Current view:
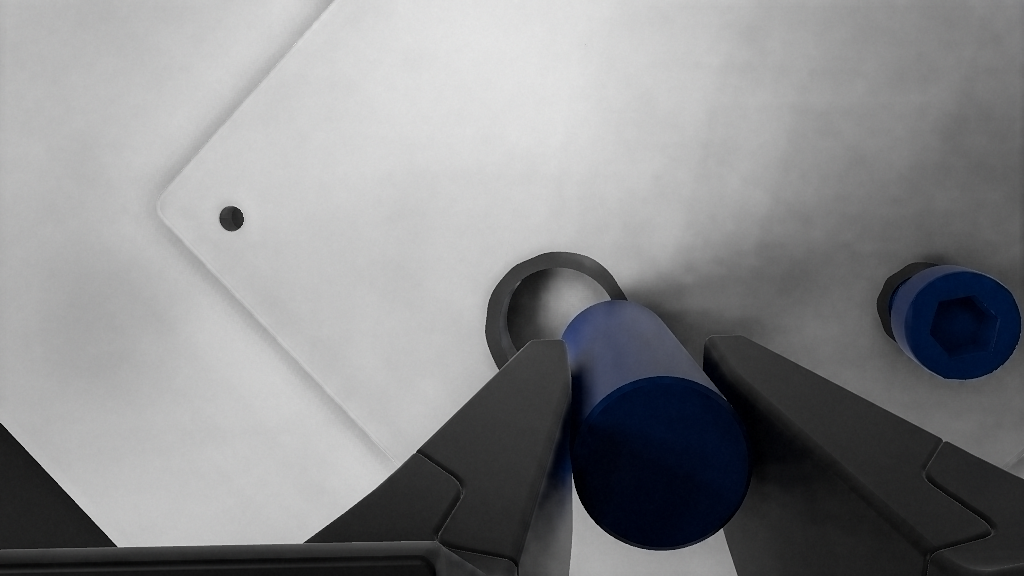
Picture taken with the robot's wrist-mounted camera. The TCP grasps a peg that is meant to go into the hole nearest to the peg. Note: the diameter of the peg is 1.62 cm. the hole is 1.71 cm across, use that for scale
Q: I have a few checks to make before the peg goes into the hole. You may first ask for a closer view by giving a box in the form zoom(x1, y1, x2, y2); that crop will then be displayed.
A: zoom(460, 180, 850, 570)
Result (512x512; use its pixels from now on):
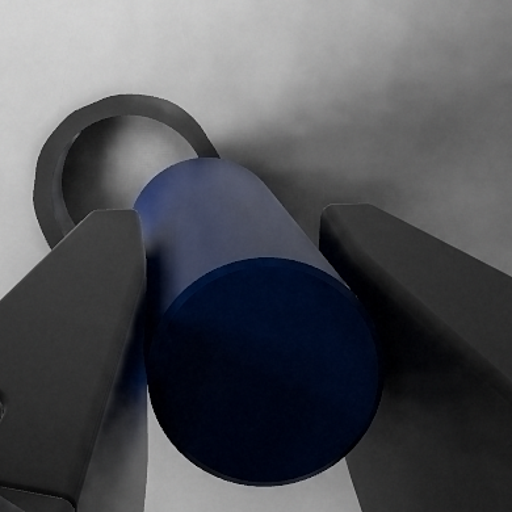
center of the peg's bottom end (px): (205, 232)
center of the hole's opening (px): (128, 193)
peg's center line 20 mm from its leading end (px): (223, 276)
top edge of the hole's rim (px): (129, 114)
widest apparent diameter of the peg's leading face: 154 px
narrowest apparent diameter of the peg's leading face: 150 px
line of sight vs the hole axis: 10.8°
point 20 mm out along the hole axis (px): (104, 226)
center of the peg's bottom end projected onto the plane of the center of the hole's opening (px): (206, 228)
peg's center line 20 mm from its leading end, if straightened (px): (193, 272)
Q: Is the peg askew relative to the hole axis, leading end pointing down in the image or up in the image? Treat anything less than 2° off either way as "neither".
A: neither
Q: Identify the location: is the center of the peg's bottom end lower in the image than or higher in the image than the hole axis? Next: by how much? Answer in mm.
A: 3.5 mm lower
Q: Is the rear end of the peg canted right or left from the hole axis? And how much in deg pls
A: 8.0° right
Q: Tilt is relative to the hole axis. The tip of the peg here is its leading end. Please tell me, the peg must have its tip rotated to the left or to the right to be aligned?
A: To the right.
